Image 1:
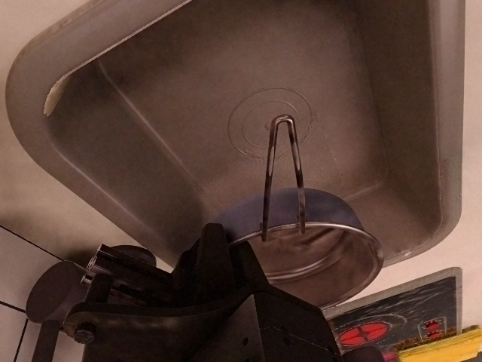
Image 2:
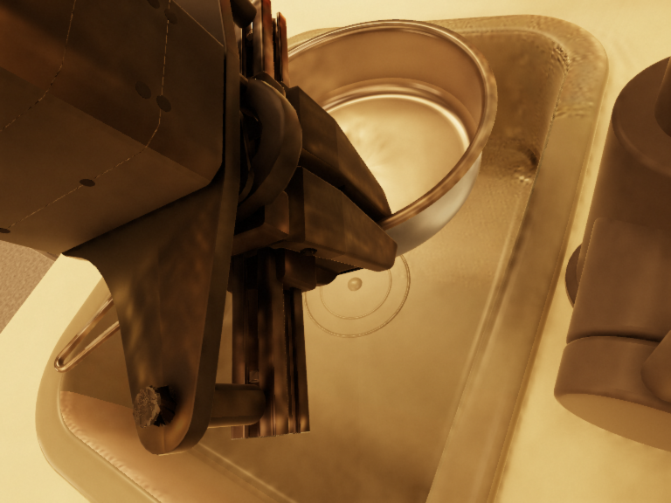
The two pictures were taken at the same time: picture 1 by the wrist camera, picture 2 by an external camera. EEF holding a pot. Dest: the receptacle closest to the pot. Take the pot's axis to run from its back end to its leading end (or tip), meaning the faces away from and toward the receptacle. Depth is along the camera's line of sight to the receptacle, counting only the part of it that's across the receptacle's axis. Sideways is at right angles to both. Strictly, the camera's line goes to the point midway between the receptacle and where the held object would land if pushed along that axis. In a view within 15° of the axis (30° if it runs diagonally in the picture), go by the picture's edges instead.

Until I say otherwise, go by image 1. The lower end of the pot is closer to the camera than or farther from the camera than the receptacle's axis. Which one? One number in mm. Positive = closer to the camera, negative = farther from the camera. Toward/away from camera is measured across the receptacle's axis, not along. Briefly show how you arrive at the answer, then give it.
Image 1: leading end at (278, 236), receptacle at (292, 196)
Image 2: leading end at (360, 171), receptacle at (308, 214)
Let g be the gap along the axis, d the offset away from image 1's camera, and s the offset to the right in image 1
s ≈ -14.3 mm
In image 1 it looks 19.0 mm out along the axis: 0.77 g + 0.64 d + 0.03 s = 19.0
In image 2 it looks 25.8 mm across the axis (right is positive): 0.9 d - 0.43 s = 25.8
Solving: g = 7.1 mm, d = 21.8 mm
Answer: -21.8

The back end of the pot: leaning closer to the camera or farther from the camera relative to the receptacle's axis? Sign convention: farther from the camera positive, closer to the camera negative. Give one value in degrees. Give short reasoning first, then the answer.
Leading end at (278, 236)
30 mm back along its center line: (289, 284)
If it were straight, that would be at (291, 283)
The difference has a component of 0.1 px farther from the camera
At about 0.92 px/mm, that's 0.1 / 0.92 = 0.1 mm
Its back end leans asin(0.1 / 30) = 0° that way
Answer: 0

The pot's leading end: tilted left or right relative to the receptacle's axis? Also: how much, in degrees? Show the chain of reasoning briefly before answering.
Leading end at (278, 236)
30 mm back along its center line: (289, 284)
If it were straight, that would be at (291, 283)
The difference has a component of 2.1 px left
At about 1.94 px/mm, that's 2.1 / 1.94 = 1.1 mm
Its back end leans asin(1.1 / 30) = 2° that way, so its leading end points right
Answer: 2° right

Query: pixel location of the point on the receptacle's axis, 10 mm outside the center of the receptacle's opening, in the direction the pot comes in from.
(297, 210)

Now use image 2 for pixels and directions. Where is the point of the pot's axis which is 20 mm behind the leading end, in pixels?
(344, 134)

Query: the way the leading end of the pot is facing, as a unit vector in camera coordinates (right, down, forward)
[0.31, 0.49, 0.81]

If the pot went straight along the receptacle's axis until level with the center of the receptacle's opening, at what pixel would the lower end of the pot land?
(365, 183)

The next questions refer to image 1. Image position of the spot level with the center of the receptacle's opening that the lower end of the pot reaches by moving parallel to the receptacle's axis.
(275, 226)

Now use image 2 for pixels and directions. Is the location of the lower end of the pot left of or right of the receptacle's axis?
Right

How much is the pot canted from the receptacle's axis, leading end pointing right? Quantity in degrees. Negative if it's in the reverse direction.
-1
